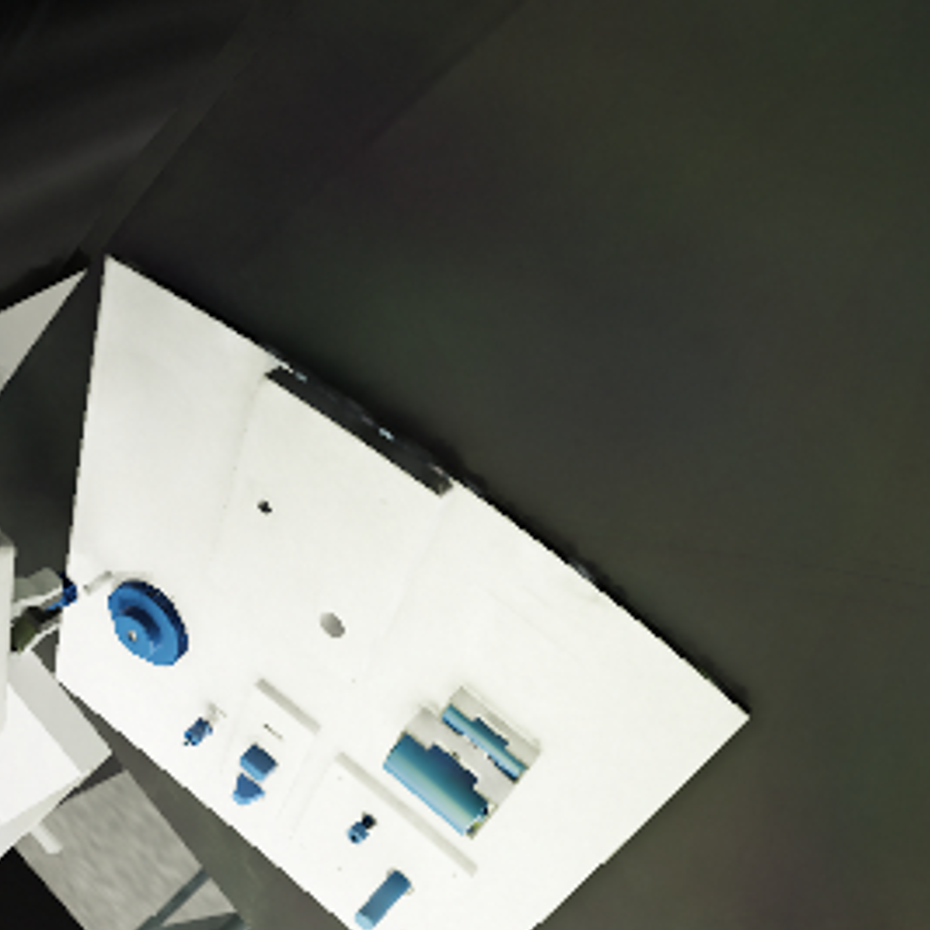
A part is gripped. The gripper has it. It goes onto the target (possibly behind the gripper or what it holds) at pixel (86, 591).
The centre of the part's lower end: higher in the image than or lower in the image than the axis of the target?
higher

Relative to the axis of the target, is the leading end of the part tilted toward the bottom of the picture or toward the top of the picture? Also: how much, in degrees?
Unclear from this view: probably between 11 deg up and 18 deg down. I'd look again from closer, or from another side.

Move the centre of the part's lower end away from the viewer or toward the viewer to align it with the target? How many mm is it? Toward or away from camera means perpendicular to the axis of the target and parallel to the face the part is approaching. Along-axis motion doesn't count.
Unclear from this view: probably between 8 mm toward and 10 mm away. A closer look or another angle would help.

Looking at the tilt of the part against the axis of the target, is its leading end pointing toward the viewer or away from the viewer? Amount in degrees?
Unclear from this view: somewhere between 18 deg toward and 11 deg away. A closer look or another angle would help.
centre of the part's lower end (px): (69, 586)
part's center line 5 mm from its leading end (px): (63, 589)
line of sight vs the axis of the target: 59 deg
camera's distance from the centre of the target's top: 74.3 cm
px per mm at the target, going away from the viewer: 0.8
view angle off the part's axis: 64 deg
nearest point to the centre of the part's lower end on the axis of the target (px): (76, 598)
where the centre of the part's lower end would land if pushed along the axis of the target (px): (79, 579)
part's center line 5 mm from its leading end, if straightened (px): (64, 590)
